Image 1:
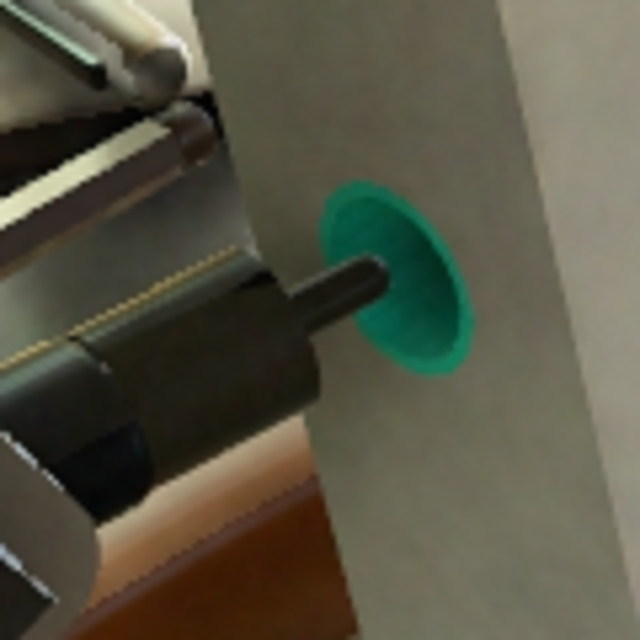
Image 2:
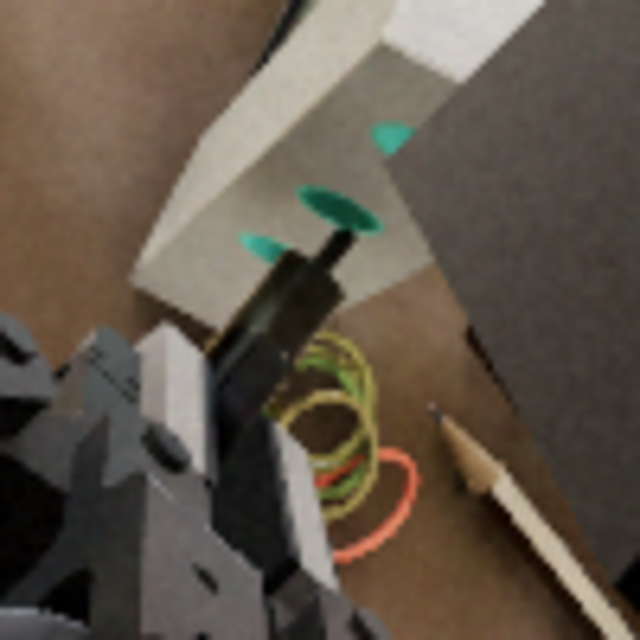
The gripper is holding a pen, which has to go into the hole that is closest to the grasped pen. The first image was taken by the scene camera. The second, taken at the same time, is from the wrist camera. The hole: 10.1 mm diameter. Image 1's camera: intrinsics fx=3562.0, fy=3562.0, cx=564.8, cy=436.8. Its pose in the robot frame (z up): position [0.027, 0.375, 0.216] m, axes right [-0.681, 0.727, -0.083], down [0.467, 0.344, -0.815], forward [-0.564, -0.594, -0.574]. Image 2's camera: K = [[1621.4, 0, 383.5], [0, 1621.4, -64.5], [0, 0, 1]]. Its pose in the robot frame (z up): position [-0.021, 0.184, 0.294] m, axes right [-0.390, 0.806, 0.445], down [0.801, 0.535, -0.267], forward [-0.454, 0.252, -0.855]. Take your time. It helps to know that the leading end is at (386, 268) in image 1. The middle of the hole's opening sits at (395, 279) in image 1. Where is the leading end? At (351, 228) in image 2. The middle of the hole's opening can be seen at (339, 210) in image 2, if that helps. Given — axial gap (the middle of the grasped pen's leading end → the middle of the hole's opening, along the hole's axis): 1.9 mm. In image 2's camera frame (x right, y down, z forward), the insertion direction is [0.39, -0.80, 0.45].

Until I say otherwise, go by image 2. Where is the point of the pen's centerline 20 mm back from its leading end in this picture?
(249, 358)
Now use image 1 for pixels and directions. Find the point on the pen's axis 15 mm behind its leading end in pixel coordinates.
(151, 390)
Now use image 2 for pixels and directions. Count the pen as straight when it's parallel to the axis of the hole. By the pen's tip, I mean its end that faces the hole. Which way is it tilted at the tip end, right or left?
right
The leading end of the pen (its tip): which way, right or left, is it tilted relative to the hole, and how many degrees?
Right, 13°
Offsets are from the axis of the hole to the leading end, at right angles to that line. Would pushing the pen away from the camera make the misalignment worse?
No
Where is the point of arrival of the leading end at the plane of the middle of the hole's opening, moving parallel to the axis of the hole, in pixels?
(357, 214)
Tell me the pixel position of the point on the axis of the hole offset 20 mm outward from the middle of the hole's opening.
(271, 358)
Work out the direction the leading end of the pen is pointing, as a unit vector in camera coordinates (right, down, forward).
[0.59, -0.69, 0.42]
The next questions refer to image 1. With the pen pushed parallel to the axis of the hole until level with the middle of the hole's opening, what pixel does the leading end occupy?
(411, 253)
